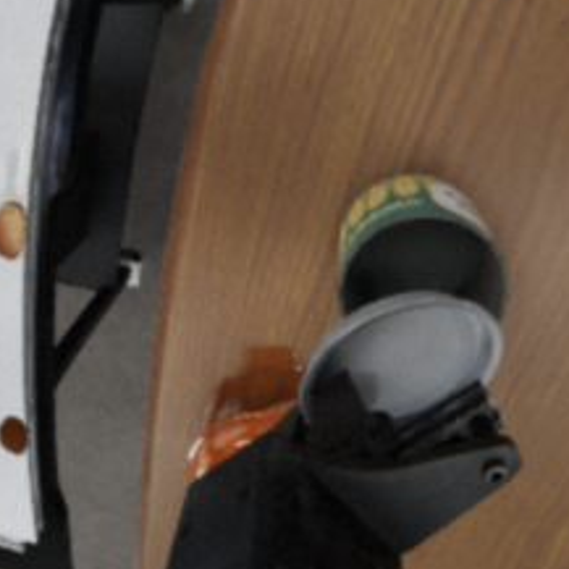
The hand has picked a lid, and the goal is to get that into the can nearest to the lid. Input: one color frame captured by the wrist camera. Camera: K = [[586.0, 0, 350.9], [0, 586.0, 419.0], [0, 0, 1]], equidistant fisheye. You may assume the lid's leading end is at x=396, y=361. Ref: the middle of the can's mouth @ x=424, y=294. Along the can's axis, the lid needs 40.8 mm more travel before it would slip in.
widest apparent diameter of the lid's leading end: 186 px
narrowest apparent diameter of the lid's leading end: 114 px
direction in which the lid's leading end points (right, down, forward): [-0.28, -0.78, 0.55]
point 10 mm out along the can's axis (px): x=427, y=306
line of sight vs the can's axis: 27 degrees
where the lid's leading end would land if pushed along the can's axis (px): x=389, y=302
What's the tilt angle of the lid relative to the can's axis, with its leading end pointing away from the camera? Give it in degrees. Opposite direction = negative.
-19
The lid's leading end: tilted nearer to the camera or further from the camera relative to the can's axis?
nearer
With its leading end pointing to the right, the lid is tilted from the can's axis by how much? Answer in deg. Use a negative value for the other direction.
-13
